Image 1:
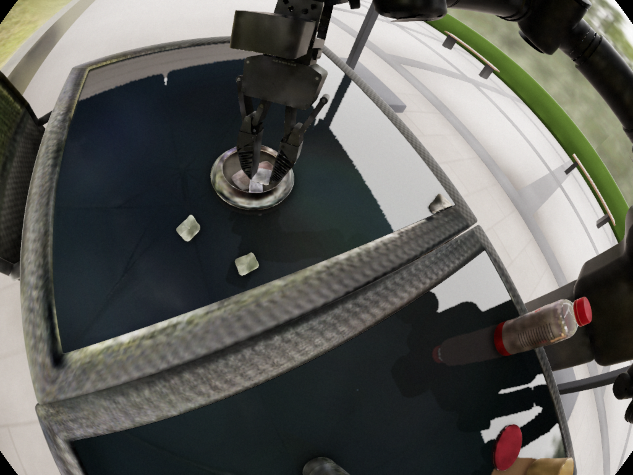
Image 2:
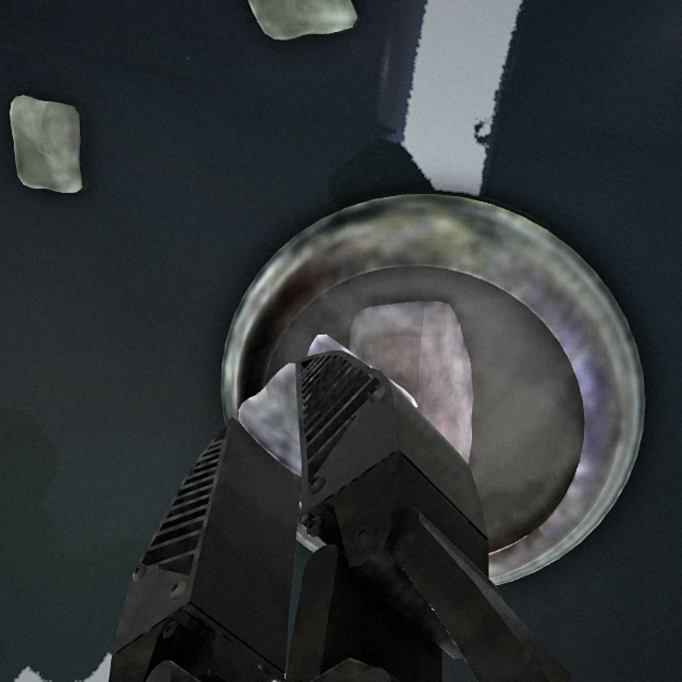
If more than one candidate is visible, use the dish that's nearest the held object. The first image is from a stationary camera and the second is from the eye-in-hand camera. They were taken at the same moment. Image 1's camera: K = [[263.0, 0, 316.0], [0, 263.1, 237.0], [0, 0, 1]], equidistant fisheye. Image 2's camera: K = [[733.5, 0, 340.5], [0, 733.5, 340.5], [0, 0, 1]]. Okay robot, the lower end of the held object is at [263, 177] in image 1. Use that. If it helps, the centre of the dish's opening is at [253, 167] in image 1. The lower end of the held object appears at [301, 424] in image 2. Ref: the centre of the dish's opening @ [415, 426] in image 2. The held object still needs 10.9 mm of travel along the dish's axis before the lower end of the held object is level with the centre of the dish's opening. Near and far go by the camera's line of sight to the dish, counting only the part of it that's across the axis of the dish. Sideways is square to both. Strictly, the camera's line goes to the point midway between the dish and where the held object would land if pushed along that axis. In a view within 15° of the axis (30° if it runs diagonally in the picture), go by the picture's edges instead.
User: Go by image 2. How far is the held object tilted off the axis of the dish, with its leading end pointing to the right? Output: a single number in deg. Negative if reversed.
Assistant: -8
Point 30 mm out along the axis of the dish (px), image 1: [255, 152]
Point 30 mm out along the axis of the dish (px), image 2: [401, 475]
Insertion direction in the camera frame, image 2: [0.20, -0.27, 0.94]
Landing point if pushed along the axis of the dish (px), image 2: [311, 410]
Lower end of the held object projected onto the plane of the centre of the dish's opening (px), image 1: [262, 182]

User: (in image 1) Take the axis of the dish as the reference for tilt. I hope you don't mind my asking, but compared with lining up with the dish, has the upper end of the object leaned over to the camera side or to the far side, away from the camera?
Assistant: Far side

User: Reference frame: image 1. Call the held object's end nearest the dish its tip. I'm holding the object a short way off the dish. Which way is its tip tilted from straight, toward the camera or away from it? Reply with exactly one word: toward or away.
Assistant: toward
